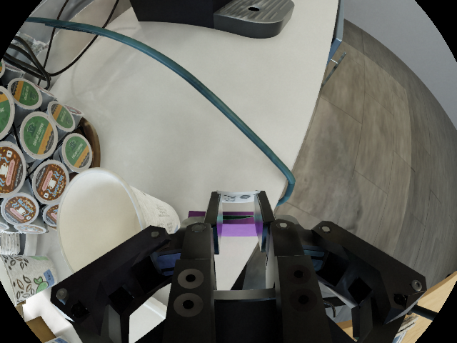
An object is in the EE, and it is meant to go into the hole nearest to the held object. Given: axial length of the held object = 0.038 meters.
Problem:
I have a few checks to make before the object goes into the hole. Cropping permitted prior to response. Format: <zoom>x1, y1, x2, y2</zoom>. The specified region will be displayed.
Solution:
<zoom>190, 130, 300, 240</zoom>
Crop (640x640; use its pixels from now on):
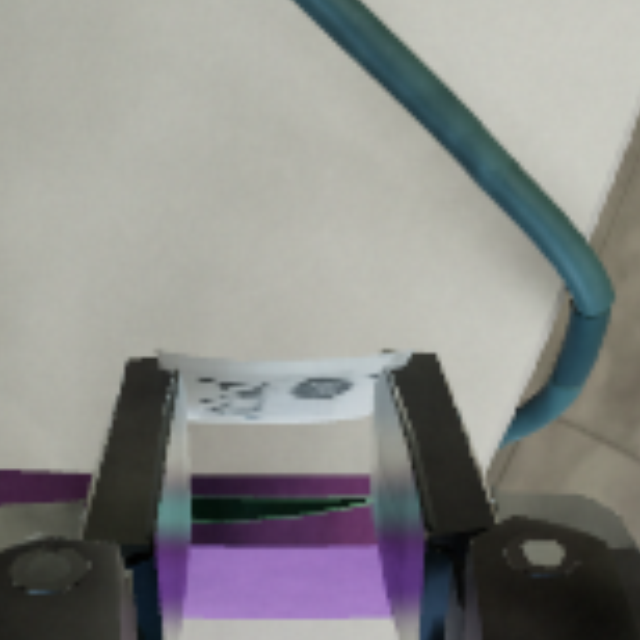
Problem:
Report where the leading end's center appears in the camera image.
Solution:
(272, 420)
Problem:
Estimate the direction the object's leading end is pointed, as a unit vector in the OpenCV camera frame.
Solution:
[0.01, 0.34, 0.94]
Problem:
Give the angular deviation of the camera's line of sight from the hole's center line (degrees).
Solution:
29.1
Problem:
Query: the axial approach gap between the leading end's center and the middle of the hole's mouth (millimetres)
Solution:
4
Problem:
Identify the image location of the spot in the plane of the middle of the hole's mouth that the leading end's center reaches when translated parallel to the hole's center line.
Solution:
(271, 437)
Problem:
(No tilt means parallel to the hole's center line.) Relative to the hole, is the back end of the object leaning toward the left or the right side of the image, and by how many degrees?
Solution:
Toward the right side, 1.7 degrees
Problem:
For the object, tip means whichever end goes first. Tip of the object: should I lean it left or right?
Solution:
Right.
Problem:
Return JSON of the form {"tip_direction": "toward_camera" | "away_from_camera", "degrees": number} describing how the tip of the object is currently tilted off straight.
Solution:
{"tip_direction": "away_from_camera", "degrees": 24.1}
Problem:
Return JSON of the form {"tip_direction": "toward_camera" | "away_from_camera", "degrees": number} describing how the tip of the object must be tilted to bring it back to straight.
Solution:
{"tip_direction": "toward_camera", "degrees": 24.1}
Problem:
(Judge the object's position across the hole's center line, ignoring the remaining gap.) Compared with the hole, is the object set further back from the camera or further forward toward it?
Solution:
Further back
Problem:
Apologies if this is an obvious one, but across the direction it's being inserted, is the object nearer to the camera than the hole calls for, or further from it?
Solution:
further
